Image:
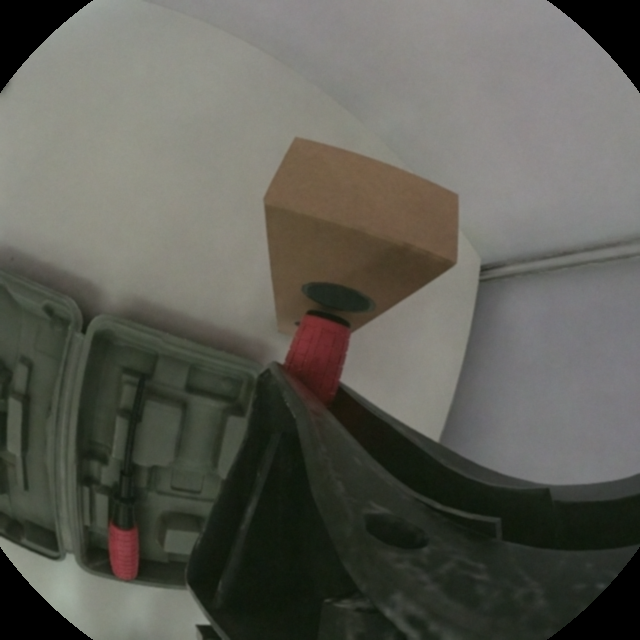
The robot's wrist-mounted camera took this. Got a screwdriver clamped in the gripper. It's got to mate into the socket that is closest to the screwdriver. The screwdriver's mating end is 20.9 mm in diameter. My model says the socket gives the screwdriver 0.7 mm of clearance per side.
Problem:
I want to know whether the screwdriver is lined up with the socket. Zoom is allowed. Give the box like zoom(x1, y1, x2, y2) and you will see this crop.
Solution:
zoom(230, 220, 410, 400)
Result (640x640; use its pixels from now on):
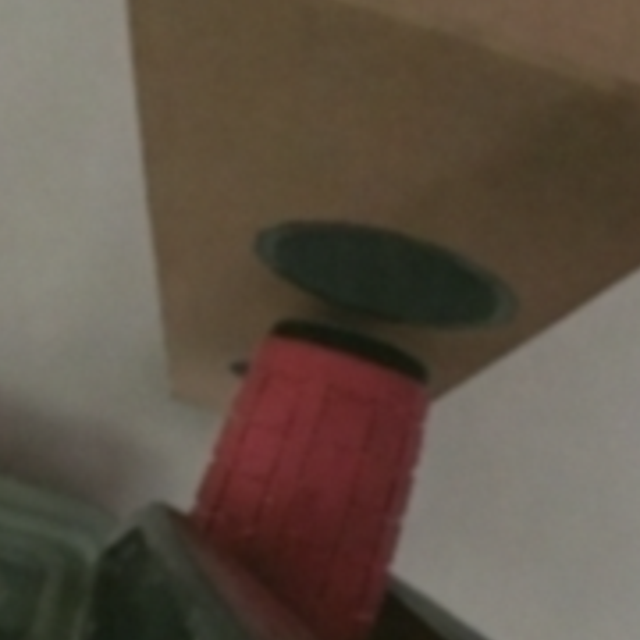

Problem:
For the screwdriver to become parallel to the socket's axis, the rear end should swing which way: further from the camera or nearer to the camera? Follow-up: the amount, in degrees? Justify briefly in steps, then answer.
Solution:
If it were straight, the screwdriver would be seen about 75° from end-on
It's seen about 82° from end-on
Its rear end leans 82 - 75 = 7° further from the camera, so its leading end points nearer to the camera
=> Nearer, 7°

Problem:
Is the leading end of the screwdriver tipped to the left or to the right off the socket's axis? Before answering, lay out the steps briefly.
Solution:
Leading end at (356, 334)
20 mm back along its center line: (297, 516)
If it were straight, that would be at (306, 518)
The difference has a component of 9.6 px to the left
At about 9.73 px/mm, that's 9.6 / 9.73 = 1.0 mm
Its rear end leans asin(1.0 / 20) = 3° that way, so its leading end points to the right
=> Right

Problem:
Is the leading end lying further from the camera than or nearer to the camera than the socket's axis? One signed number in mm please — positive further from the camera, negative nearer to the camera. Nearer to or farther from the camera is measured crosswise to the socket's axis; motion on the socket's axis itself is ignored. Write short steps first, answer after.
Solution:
Leading end at (356, 334), socket at (385, 280)
Gap along the axis ≈ 2.9 mm
Pushed straight in, it lands at (363, 309)
Its miss has a component of 33.1 px further from the camera
Scale that way ≈ 2.98 px/mm
Offset = 33.1 / 2.98 = 11.1 mm
=> 11.1
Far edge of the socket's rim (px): (375, 313)
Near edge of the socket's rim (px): (396, 240)
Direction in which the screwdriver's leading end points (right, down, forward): [0.31, -0.94, 0.11]
